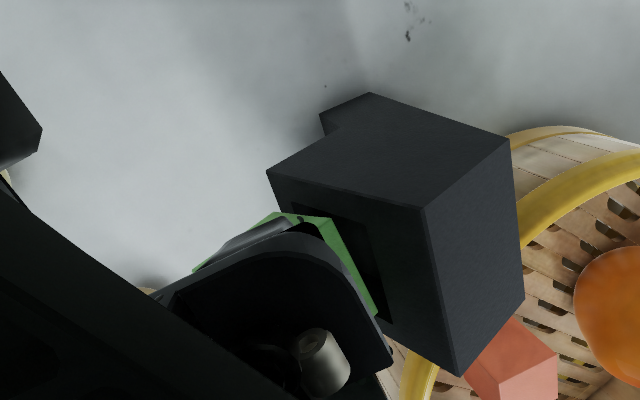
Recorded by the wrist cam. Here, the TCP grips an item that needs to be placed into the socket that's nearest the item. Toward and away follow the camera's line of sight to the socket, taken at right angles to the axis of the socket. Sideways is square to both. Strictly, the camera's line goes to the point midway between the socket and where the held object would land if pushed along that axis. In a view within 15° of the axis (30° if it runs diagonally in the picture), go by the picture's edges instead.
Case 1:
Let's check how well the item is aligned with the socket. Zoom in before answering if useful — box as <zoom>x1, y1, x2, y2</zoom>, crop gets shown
<zoom>170, 120, 450, 400</zoom>
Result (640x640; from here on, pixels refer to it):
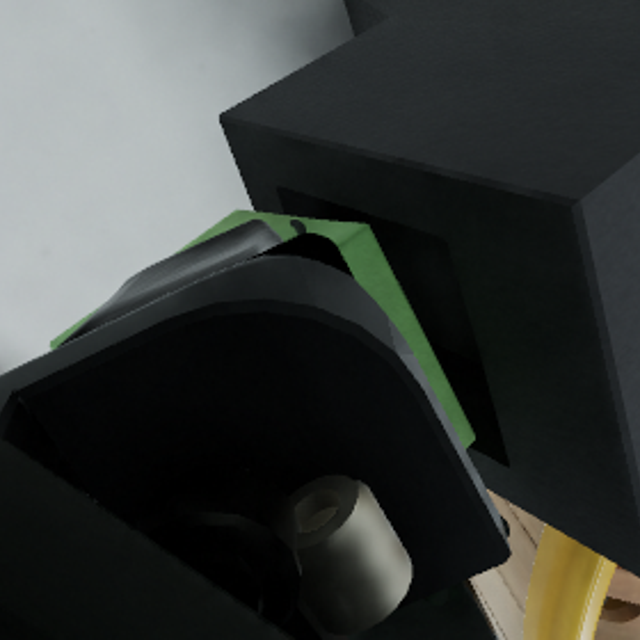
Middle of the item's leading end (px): x=352, y=315
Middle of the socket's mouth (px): x=387, y=321
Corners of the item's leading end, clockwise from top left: x=236, y=206, x=370, y=219, x=483, y=438, x=338, y=385
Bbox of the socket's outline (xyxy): [271, 183, 514, 471]
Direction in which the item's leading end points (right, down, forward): [0.70, -0.54, 0.46]
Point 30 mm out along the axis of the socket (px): x=220, y=451
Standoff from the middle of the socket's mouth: 4 mm
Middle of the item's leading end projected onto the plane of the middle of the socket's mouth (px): x=371, y=300
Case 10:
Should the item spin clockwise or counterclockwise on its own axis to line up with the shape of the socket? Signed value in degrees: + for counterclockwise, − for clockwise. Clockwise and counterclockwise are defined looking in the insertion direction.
-10
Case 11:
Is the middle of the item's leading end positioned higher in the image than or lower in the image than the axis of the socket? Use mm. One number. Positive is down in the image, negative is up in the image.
-4
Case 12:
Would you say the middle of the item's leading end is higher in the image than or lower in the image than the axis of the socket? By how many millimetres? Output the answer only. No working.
4 mm higher
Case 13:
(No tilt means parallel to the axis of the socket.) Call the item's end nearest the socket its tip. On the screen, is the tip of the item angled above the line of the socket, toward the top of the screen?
Yes
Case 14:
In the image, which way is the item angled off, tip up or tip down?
Tip up
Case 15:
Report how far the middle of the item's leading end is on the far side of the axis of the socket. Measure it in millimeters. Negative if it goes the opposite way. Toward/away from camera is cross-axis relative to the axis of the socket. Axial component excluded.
0
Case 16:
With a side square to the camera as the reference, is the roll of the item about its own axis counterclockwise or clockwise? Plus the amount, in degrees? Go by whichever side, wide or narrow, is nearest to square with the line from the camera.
29 deg clockwise
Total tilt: 4 deg
